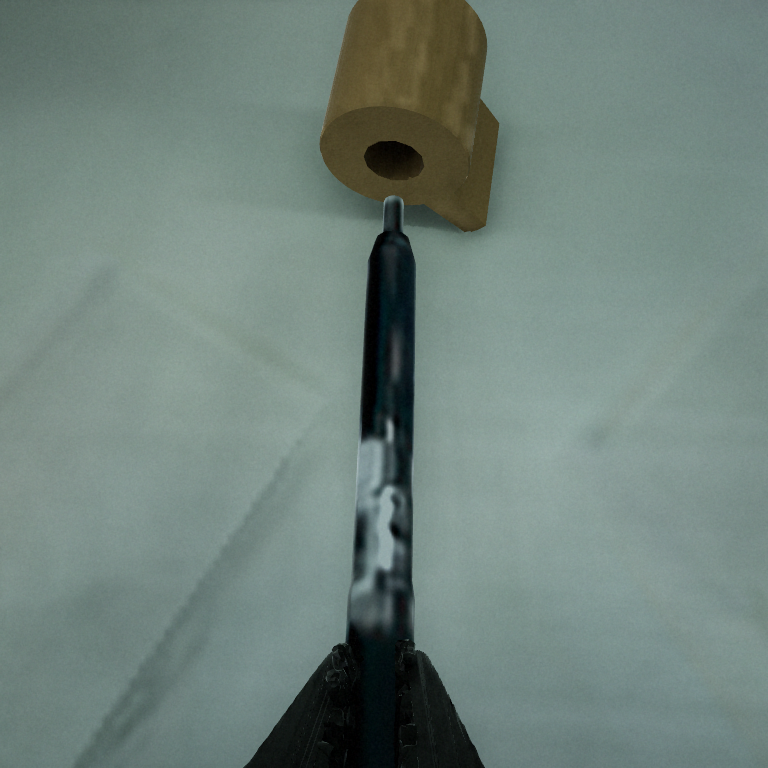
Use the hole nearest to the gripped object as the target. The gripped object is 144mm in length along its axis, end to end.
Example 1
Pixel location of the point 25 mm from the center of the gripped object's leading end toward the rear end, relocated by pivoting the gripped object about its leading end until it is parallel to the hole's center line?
[375, 300]
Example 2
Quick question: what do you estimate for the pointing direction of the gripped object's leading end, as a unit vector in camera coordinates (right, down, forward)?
[0.03, -0.90, 0.43]
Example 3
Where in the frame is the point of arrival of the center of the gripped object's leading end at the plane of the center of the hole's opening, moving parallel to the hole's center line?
[400, 164]
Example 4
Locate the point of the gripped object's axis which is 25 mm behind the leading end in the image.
[390, 292]
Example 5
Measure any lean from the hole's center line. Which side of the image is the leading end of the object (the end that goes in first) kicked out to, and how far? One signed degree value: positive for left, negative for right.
7°
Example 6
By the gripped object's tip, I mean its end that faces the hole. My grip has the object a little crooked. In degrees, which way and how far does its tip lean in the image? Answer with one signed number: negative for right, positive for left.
7°
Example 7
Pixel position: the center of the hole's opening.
[393, 161]
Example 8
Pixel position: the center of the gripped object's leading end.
[393, 202]
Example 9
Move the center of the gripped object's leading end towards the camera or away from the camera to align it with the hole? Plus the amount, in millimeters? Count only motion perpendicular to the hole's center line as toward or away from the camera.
0.5 mm towards
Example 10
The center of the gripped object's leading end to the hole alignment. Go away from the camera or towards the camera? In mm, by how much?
0.5 mm towards
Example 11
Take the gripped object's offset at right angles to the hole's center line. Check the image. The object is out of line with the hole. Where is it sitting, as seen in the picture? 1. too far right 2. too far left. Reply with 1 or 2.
1
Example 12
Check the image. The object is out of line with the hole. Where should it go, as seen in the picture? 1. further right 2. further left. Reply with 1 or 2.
2
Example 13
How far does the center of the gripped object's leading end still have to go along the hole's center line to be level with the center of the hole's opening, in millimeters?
10.4 mm
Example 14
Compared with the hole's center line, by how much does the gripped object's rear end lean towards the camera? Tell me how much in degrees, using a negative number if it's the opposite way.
10
